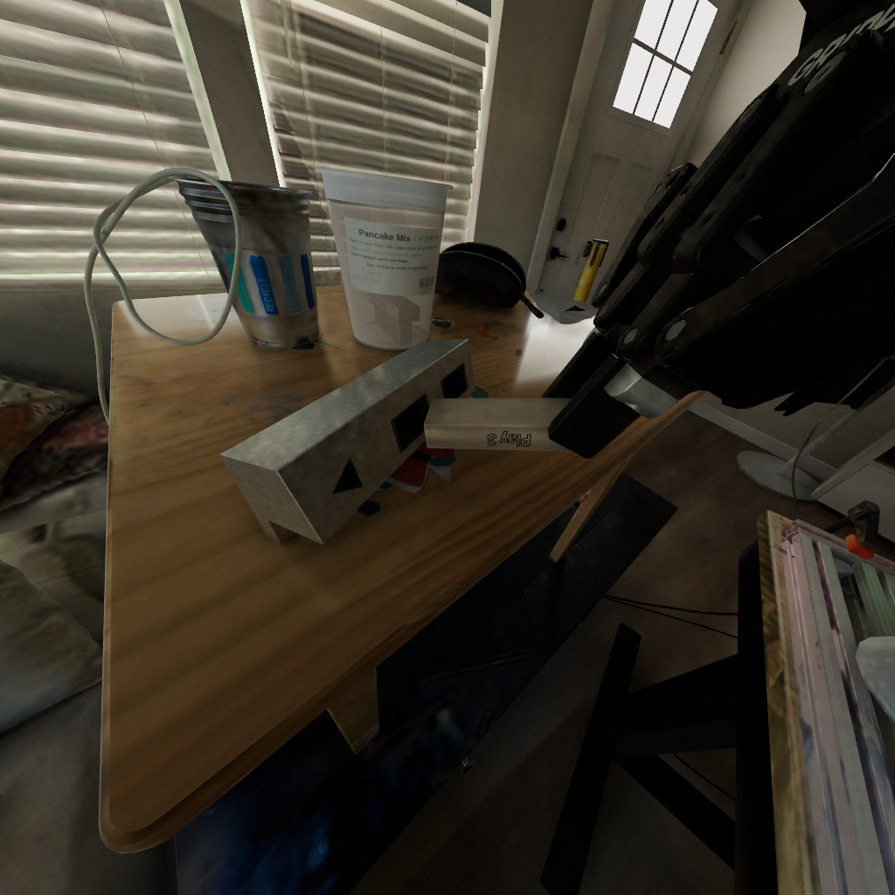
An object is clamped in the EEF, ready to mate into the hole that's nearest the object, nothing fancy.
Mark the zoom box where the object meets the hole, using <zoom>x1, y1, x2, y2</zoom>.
<zoom>370, 290, 600, 520</zoom>
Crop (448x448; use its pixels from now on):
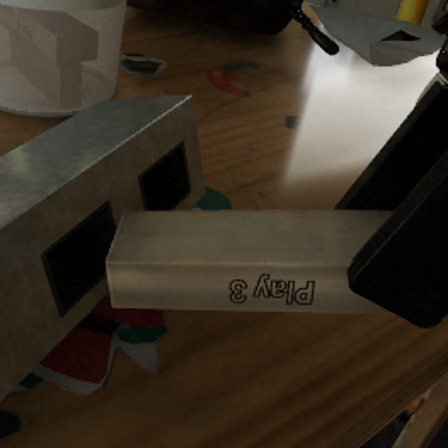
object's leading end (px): [117, 257]
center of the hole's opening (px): [85, 256]
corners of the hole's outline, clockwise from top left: [46, 255], [106, 206], [119, 258], [64, 310]
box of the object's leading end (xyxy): [103, 209, 128, 309]
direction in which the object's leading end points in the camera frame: [-0.99, -0.02, 0.16]
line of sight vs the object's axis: 77 degrees
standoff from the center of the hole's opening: 9.3 mm
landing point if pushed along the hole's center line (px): [87, 254]
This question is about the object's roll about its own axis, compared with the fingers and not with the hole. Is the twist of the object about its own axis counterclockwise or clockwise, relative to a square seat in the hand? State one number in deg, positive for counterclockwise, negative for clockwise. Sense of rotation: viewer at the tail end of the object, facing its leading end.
2
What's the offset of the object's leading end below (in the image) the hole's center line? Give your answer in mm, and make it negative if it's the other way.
-0.6
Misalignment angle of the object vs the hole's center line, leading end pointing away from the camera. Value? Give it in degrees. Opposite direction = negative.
-21
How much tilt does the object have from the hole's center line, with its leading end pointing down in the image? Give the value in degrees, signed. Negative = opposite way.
5
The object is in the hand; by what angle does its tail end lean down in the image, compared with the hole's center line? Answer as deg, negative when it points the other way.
-5
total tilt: 21 degrees
